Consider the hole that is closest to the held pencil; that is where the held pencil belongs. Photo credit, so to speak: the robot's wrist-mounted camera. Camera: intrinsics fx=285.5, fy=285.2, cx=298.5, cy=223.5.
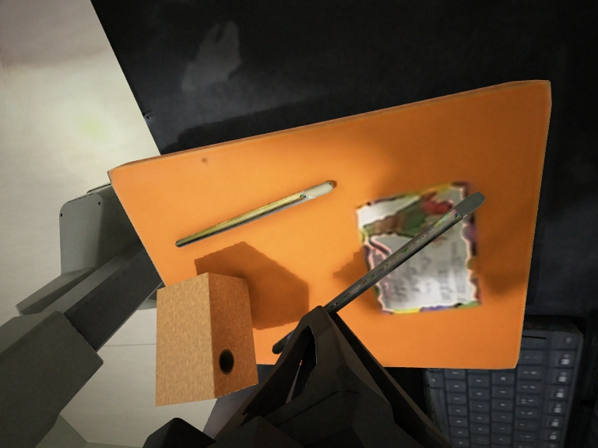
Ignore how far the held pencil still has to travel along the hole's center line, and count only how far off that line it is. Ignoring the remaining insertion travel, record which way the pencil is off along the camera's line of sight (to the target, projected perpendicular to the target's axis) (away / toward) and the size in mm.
Away, 5.0 mm
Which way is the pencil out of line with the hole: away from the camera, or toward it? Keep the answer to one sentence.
It is out of line away from the camera.
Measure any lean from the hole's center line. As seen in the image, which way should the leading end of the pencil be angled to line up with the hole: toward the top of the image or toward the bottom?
top
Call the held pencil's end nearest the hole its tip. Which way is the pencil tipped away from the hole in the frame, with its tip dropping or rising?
dropping
